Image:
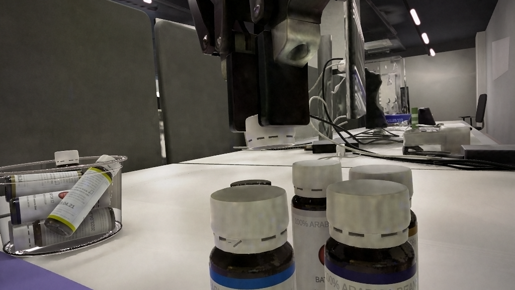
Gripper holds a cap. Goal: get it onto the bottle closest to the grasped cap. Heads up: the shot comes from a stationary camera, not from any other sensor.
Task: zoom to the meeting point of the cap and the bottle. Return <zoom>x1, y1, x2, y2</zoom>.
<zoom>180, 90, 330, 240</zoom>
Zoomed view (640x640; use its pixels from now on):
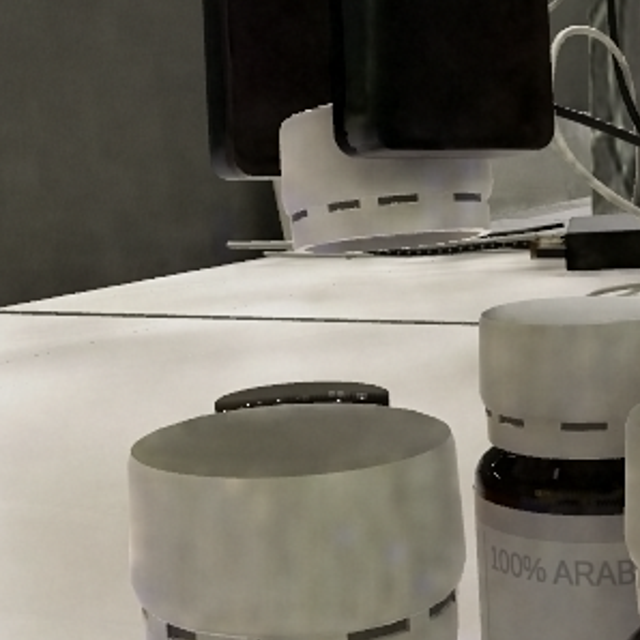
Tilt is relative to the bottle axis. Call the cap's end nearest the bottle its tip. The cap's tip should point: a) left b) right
a
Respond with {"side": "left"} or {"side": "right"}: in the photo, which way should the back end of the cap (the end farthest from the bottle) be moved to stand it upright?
{"side": "right"}
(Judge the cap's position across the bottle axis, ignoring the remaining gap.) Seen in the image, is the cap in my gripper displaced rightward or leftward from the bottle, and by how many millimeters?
Rightward, 10.3 mm
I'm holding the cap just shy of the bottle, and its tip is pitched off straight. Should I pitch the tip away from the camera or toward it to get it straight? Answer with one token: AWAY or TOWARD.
AWAY
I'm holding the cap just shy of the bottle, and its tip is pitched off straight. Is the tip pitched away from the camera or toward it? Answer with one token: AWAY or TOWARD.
TOWARD
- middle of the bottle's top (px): (302, 397)
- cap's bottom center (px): (392, 242)
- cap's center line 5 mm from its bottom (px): (387, 194)
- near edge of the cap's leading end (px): (394, 233)
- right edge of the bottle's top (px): (390, 392)
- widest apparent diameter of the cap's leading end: 199 px
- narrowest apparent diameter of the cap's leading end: 16 px
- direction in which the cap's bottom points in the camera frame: [0.09, 0.99, -0.09]
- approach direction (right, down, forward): [0.06, 1.00, 0.07]
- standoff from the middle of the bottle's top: 15.6 mm
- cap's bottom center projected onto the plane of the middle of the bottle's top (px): (400, 390)
